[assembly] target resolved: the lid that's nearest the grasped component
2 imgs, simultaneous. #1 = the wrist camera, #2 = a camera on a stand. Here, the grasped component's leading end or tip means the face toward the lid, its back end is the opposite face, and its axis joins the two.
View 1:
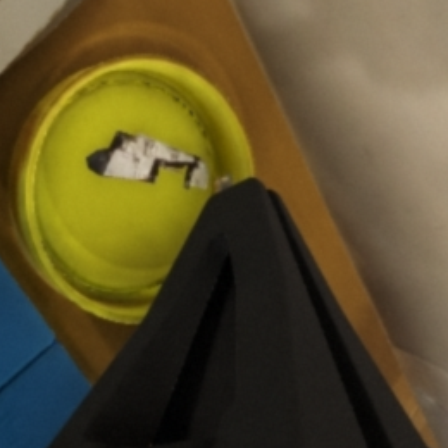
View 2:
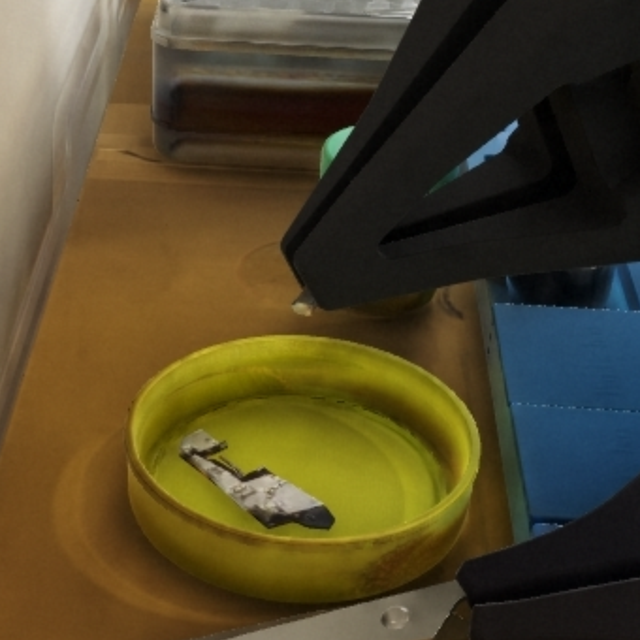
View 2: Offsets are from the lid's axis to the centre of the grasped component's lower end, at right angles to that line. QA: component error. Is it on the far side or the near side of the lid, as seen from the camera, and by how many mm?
Near side, 1.3 mm
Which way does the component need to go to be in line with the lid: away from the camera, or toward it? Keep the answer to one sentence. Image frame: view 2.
It needs to go away from the camera.
